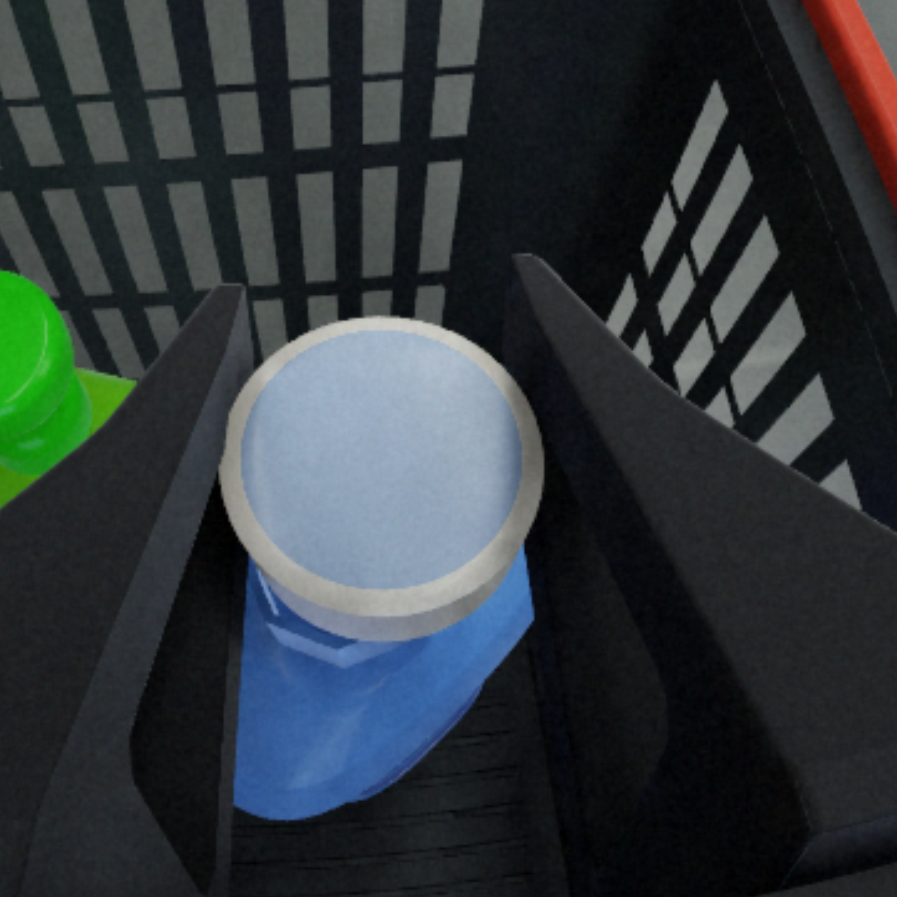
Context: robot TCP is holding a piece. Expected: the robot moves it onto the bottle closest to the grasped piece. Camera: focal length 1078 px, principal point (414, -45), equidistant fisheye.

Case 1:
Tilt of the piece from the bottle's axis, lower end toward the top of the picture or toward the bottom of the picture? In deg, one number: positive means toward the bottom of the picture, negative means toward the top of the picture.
-2
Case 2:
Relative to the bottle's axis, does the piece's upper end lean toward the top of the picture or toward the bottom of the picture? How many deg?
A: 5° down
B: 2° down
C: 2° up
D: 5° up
B
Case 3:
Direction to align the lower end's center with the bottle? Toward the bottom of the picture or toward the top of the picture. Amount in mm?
0 mm
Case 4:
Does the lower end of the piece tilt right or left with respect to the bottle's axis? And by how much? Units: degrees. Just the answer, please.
0°
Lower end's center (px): (384, 511)
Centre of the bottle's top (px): (336, 557)
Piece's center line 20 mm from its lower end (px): (381, 459)
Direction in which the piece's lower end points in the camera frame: [-0.01, 0.69, 0.72]
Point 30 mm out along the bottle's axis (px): (319, 489)
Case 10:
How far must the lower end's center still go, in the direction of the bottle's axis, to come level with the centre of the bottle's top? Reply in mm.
Unclear when looking along the axis: about 11 to 26 mm. A look from the side would settle it.
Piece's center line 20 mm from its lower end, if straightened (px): (380, 454)
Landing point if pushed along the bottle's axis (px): (386, 554)
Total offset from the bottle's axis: 6 mm
